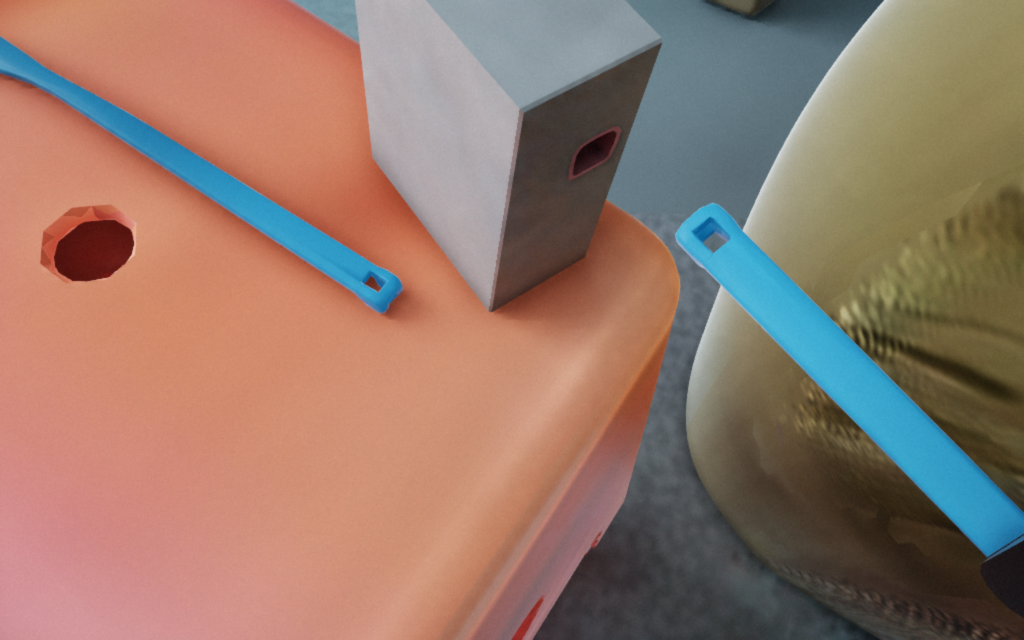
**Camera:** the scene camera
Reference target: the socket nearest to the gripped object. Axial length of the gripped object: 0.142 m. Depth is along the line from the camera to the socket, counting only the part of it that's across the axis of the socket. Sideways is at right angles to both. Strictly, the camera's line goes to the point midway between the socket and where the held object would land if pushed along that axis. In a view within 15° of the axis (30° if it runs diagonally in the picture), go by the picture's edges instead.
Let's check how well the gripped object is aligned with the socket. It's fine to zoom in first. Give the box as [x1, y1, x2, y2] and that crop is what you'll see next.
[410, 0, 910, 500]
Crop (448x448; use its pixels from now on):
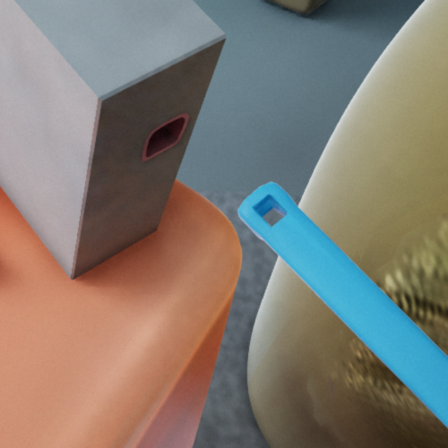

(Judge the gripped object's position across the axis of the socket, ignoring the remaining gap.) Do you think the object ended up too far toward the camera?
Yes

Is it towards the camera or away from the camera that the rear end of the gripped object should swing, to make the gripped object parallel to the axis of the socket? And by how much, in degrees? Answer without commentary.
7.2° away

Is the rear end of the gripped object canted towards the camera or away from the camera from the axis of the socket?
towards
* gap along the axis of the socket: 24.6 mm
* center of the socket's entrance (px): [165, 136]
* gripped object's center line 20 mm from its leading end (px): [330, 276]
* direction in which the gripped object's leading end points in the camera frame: [-0.55, -0.72, 0.42]
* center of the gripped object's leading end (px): [252, 196]

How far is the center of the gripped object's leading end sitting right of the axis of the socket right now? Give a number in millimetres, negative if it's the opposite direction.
4.7

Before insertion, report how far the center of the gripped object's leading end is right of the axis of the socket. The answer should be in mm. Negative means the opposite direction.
4.7
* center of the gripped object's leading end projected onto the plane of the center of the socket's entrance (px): [168, 103]
